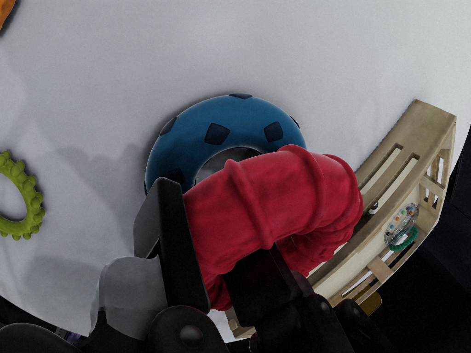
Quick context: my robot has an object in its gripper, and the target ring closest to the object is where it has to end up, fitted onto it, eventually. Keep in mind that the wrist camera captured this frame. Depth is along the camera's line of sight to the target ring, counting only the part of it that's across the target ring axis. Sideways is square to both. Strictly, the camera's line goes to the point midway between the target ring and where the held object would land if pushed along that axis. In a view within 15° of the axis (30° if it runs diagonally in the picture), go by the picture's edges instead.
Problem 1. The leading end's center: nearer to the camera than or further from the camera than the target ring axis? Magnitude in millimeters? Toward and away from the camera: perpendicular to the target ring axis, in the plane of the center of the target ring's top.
further, 0.5 mm
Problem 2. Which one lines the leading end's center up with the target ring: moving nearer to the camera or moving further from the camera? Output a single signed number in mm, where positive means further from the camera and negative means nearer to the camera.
-0.5
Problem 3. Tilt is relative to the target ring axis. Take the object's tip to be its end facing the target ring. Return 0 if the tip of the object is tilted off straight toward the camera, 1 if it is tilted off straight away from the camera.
0
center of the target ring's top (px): (241, 196)
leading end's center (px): (248, 222)
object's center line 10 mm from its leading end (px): (257, 240)
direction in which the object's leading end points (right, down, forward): [-0.35, -0.65, 0.67]
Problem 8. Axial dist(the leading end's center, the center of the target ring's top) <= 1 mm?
no
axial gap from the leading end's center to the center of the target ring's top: 17.9 mm
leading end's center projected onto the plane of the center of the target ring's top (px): (236, 200)
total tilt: 12°
